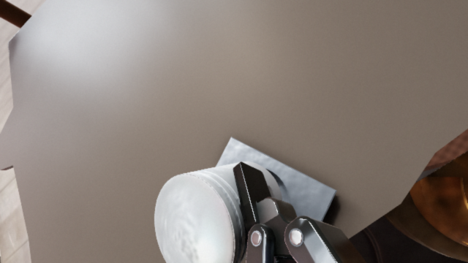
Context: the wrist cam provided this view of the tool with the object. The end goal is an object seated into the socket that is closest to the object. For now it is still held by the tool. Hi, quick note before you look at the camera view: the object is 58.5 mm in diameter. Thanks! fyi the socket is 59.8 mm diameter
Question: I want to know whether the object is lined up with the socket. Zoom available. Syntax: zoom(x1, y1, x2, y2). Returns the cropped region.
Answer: zoom(140, 83, 320, 263)
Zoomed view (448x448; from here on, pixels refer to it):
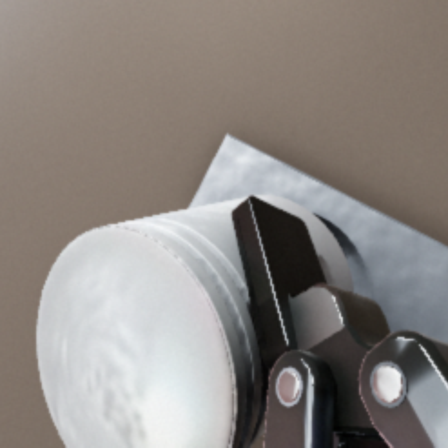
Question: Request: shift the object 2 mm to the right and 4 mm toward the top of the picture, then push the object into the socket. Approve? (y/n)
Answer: No. That move goes the wrong way. Tilt the object's rear end 15° to the right and 9° toward the top of the picture, pivoting on its leading end. Move the object 2 mm to the right and 4 mm toward the bottom of the picture. Then guide it straight in.
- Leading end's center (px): [269, 283]
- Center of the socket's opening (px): [288, 289]
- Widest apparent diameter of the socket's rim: 172 px
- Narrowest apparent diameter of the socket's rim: 155 px
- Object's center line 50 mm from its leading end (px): [173, 335]
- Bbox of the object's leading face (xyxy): [199, 194, 354, 375]
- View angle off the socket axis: 13°
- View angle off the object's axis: 32°
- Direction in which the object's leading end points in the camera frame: [0.54, 0.03, 0.84]
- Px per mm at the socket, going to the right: 2.6
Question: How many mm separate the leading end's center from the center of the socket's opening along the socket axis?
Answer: Unclear from nearly end-on: probably 10 to 31 mm. A side view would help.
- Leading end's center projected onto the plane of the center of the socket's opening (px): [283, 277]
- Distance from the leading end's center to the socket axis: 5 mm
